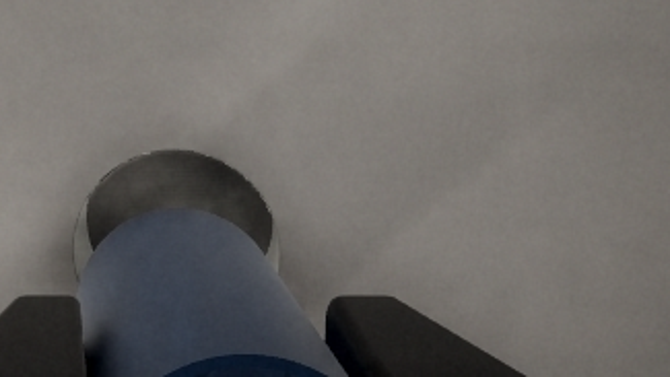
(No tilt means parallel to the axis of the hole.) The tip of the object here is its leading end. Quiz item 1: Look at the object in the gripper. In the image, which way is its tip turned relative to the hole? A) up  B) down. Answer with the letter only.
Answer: B

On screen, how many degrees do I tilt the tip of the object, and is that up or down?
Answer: 3°, up

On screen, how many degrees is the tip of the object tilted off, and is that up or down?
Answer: 3°, down

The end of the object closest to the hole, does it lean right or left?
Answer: It leans left.

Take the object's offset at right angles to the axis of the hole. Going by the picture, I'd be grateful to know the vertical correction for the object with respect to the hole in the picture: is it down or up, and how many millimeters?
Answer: Up, 3.4 mm

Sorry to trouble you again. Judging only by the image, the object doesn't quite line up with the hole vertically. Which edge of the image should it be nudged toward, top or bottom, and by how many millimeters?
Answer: Top, 3.4 mm
